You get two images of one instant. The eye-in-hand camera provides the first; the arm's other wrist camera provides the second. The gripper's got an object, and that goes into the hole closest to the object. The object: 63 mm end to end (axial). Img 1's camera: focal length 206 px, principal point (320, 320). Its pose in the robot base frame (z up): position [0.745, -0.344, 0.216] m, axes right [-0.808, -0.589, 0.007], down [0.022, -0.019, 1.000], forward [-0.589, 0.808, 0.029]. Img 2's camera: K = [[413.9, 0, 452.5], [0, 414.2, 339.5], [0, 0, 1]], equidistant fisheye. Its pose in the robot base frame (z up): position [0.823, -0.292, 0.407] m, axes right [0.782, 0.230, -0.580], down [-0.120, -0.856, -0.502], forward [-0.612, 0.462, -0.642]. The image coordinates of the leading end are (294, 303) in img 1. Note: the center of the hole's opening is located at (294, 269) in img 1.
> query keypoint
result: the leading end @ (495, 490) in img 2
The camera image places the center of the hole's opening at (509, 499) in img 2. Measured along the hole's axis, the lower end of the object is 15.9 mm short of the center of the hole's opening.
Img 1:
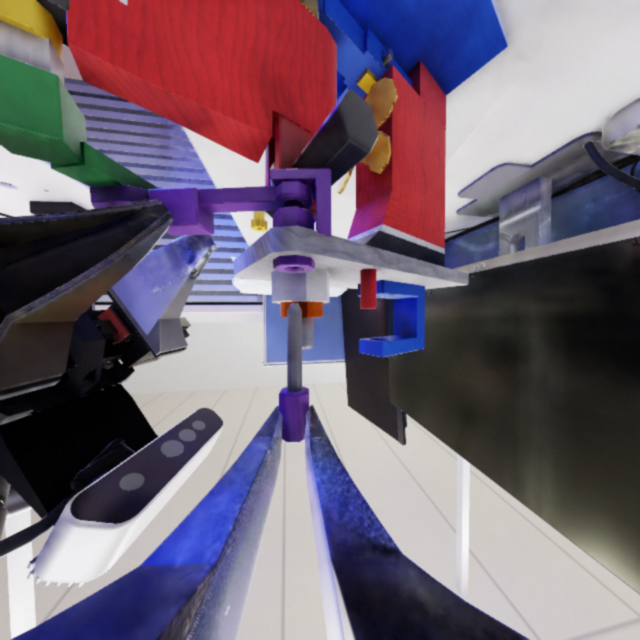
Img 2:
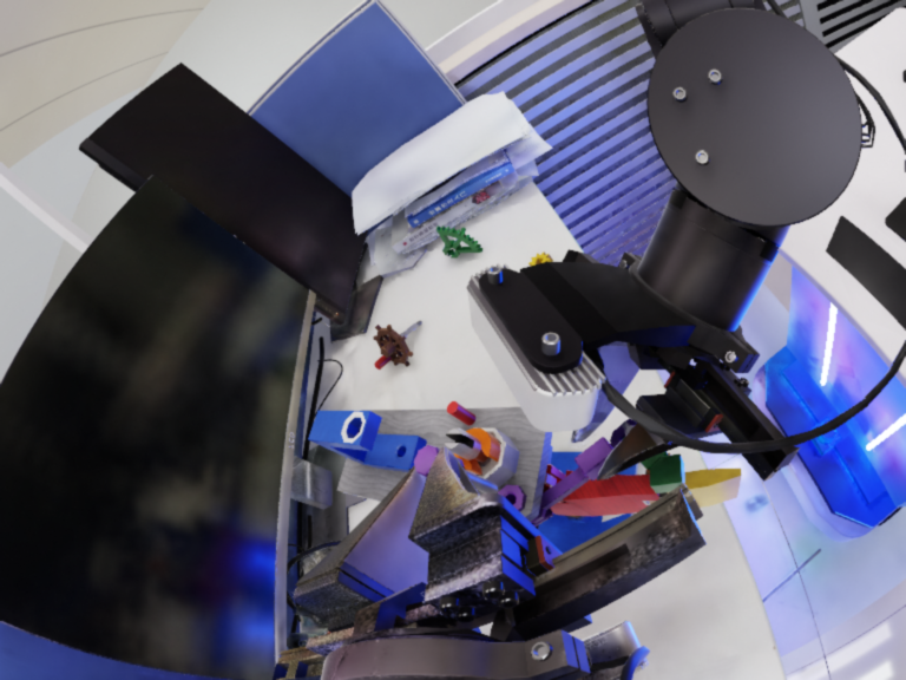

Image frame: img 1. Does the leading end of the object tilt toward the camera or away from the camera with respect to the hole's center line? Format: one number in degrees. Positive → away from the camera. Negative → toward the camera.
+1.5
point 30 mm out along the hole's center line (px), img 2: (482, 487)
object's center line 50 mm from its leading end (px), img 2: (442, 467)
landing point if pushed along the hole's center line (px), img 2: (508, 496)
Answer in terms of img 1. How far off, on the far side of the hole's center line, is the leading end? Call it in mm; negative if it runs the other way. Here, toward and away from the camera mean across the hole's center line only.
+2.1
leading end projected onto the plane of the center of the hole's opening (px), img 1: (294, 270)
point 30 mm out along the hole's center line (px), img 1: (295, 333)
